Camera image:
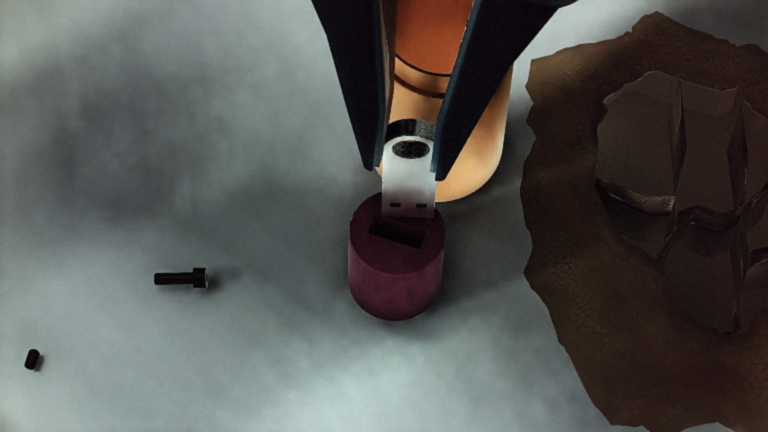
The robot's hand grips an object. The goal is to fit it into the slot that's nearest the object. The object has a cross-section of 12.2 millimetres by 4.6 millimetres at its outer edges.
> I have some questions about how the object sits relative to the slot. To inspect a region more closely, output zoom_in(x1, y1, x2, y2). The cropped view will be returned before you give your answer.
zoom_in(330, 80, 520, 270)
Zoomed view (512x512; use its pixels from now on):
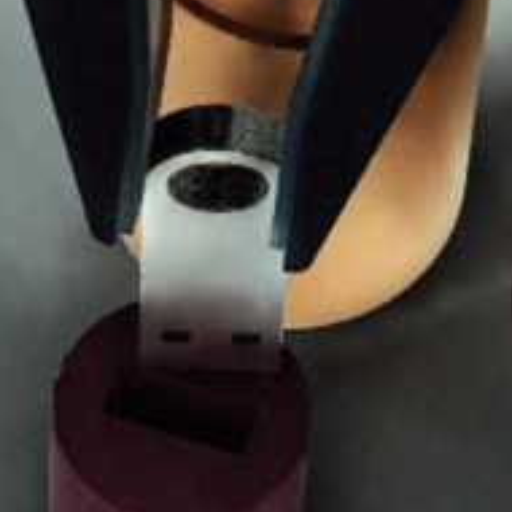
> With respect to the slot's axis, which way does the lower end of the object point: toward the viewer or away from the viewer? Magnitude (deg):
1.1° toward
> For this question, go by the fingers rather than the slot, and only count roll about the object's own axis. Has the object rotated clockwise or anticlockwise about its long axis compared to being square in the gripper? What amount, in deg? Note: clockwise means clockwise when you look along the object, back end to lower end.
9.2° anticlockwise
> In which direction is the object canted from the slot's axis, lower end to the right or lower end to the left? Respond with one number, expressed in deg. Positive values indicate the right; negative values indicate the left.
0.5
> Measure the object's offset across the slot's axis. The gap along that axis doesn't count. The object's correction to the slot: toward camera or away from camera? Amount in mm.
Toward camera, 5.2 mm.
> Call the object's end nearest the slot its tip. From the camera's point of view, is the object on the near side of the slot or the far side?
The far side.
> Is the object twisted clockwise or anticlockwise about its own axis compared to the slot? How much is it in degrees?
17.9° anticlockwise
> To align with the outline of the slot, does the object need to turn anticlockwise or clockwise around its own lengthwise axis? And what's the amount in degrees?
17.9° clockwise
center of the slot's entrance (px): (181, 408)
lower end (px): (209, 347)
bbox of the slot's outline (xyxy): [100, 360, 261, 457]
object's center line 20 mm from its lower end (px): (214, 237)
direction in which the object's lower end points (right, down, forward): [-0.01, 0.46, 0.89]
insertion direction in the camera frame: [-0.02, 0.44, 0.90]
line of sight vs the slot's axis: 25.9°
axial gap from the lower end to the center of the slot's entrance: 1.7 mm
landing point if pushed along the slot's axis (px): (208, 356)
